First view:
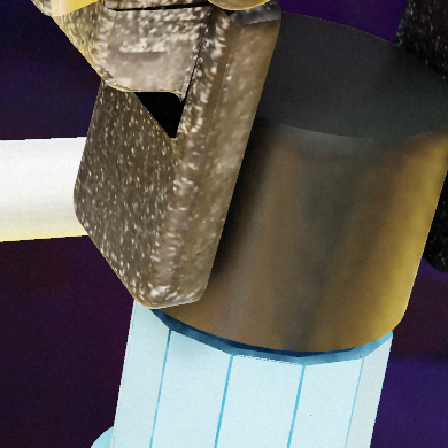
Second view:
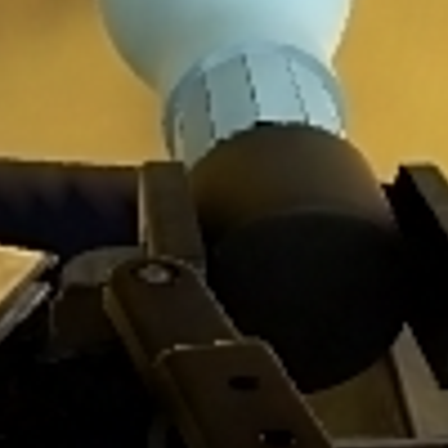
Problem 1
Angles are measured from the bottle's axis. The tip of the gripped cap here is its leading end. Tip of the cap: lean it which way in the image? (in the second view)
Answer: Right

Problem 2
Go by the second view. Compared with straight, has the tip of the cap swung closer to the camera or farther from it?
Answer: farther

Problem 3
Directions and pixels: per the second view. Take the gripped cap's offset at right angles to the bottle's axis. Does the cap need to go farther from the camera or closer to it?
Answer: Closer to the camera, by 1.8 mm.
